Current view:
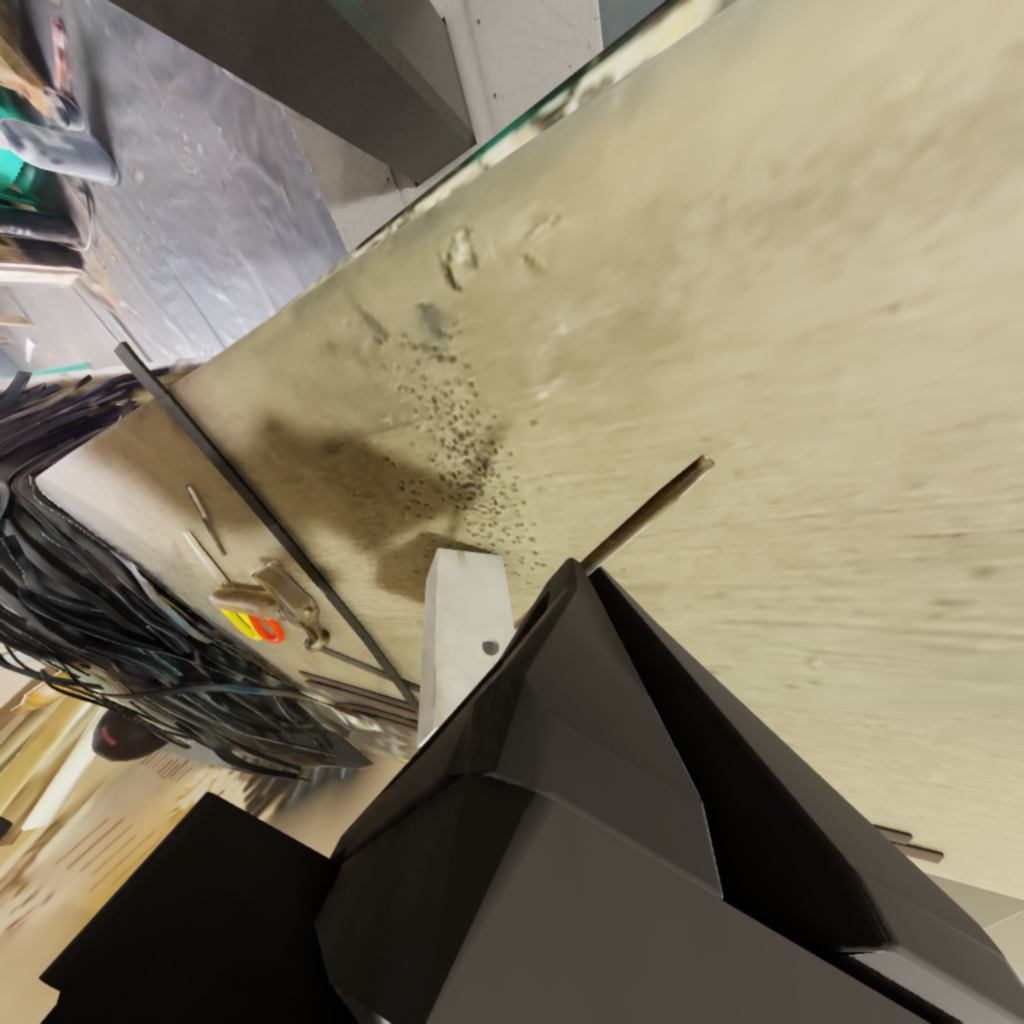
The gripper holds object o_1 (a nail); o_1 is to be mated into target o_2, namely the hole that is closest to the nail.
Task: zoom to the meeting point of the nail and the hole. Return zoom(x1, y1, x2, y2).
zoom(440, 590, 540, 690)
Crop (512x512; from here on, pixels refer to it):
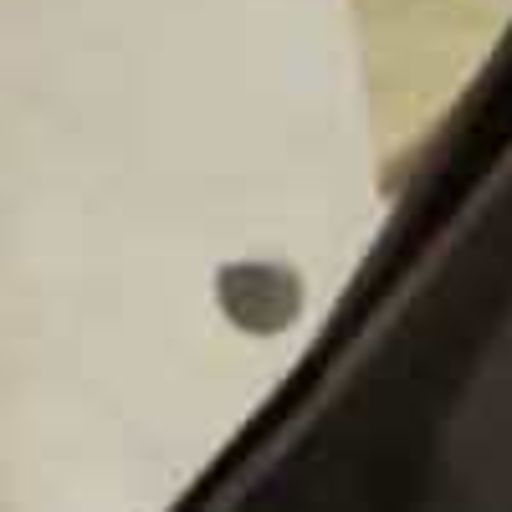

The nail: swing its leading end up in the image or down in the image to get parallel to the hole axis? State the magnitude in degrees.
Hard to tell from this view: somewhere between 11° up and 31° down. A closer look or another angle would help.

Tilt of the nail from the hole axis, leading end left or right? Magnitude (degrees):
Hard to tell from this view: probably between 15° left and 27° right. A closer look or another angle would help.

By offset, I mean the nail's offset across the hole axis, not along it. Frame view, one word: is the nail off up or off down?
down

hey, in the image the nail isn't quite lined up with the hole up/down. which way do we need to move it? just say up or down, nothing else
up

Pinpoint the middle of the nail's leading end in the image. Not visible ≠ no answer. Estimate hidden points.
[400, 188]

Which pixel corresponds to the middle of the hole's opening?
[259, 287]

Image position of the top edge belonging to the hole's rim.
[262, 241]

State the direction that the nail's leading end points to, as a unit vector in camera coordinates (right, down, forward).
[-0.42, 0.63, 0.65]

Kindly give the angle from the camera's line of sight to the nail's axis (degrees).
34°

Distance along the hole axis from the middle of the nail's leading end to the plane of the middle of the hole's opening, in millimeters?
31.5 mm

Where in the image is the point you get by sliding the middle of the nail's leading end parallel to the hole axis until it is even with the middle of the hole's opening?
[271, 334]

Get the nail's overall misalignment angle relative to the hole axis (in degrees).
4°
